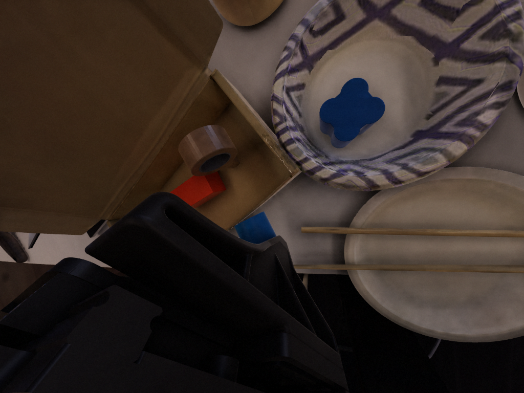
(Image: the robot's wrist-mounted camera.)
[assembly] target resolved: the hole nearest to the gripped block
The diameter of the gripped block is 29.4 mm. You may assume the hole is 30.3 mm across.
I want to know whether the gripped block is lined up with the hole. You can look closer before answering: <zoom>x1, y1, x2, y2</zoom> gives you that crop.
<zoom>170, 120, 310, 260</zoom>
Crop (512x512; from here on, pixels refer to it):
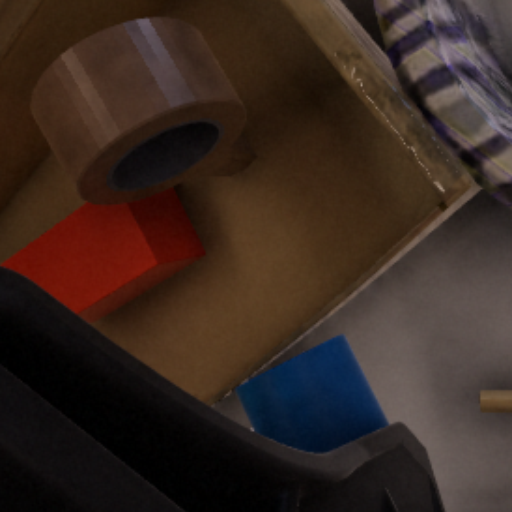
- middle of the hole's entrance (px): (167, 157)
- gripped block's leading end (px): (289, 360)
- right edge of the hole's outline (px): (218, 130)
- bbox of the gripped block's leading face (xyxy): [233, 332, 343, 388]
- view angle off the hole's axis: 69°
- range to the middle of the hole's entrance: 16.0 cm
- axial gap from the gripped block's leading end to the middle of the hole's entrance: 61.5 mm
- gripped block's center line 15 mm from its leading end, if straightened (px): (321, 414)
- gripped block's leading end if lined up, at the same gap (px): (286, 361)
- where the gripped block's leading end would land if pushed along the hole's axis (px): (163, 144)
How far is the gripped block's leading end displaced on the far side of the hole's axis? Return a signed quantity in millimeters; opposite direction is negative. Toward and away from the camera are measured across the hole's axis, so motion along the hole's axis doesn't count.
-8.6
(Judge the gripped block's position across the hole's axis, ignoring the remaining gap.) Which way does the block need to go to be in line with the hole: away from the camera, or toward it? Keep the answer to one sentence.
It needs to go away from the camera.
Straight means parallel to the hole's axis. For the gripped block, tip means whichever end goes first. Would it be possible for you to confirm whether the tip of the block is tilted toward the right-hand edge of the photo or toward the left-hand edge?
It is tilted toward the right-hand edge.
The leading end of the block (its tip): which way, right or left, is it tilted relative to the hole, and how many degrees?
Right, 4°
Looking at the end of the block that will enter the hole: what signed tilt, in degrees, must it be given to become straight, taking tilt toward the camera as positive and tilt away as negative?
3°
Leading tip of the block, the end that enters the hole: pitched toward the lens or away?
Away
